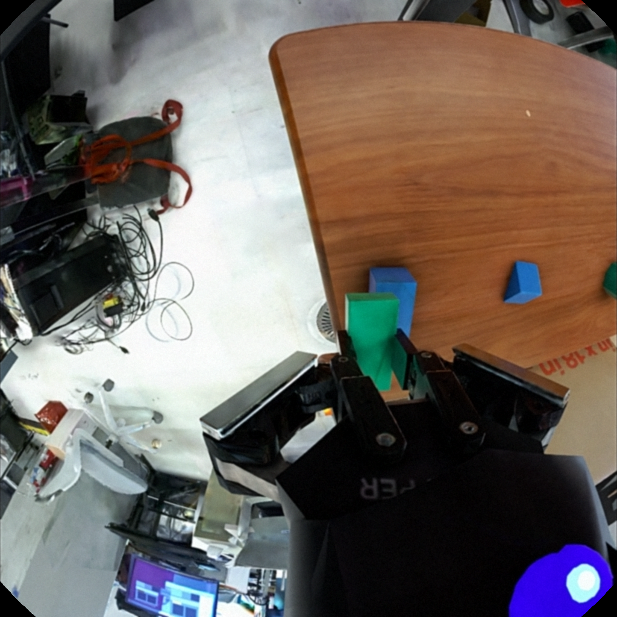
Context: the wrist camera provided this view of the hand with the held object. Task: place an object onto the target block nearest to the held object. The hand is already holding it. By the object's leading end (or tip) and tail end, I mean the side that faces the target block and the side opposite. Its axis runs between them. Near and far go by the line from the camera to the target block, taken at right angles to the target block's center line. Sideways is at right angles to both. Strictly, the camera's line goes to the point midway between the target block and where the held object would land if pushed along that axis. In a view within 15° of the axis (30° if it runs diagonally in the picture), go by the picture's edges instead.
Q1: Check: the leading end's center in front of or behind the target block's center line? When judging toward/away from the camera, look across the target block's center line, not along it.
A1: in front
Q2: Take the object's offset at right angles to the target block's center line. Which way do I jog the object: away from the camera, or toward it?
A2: away
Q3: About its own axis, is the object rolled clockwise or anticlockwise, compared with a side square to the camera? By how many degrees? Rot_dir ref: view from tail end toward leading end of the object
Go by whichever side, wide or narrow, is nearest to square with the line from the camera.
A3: 22 deg clockwise
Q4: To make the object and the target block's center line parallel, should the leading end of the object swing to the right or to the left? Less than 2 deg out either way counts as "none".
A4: right
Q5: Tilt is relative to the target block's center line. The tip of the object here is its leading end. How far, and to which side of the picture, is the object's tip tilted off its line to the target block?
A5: 5° to the left
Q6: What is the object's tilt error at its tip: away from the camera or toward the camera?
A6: The tip is off by 7° away from the camera.
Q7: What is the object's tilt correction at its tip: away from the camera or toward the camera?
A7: The tip needs 7° toward the camera.
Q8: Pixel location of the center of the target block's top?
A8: (393, 320)
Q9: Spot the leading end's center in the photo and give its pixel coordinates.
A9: (367, 338)
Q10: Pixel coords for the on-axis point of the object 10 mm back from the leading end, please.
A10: (370, 346)
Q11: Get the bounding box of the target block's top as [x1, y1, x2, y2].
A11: [370, 282, 417, 353]
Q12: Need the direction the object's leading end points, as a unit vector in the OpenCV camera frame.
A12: [0.01, -0.34, 0.94]
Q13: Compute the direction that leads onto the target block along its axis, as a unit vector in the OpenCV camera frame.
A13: [0.05, -0.48, 0.87]
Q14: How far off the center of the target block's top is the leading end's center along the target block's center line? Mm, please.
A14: 30.0 mm
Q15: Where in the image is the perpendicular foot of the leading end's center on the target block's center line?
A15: (402, 344)
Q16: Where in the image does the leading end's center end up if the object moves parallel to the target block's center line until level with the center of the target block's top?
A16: (361, 314)
